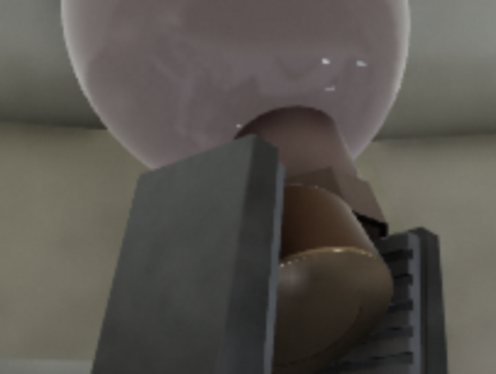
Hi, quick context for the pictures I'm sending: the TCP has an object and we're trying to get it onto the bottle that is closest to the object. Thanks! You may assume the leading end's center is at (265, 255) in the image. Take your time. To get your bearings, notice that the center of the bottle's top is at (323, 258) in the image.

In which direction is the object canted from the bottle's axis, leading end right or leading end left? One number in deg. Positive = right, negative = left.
-8
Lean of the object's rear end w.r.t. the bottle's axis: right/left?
right
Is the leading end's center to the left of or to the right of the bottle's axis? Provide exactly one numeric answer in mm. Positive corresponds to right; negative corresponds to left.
-8.6
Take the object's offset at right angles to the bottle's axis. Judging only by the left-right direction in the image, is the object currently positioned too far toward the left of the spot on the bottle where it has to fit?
Yes
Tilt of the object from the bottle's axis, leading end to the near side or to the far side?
far side
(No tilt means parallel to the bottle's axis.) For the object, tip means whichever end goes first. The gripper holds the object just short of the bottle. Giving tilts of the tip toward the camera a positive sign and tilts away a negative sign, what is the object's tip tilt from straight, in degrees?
-3°
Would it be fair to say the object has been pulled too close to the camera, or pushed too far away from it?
pulled
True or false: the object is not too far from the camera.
True
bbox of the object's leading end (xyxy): [171, 181, 353, 318]
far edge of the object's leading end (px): (285, 306)
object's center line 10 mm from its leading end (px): (289, 302)
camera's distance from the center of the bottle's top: 13.4 cm
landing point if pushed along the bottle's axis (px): (259, 235)
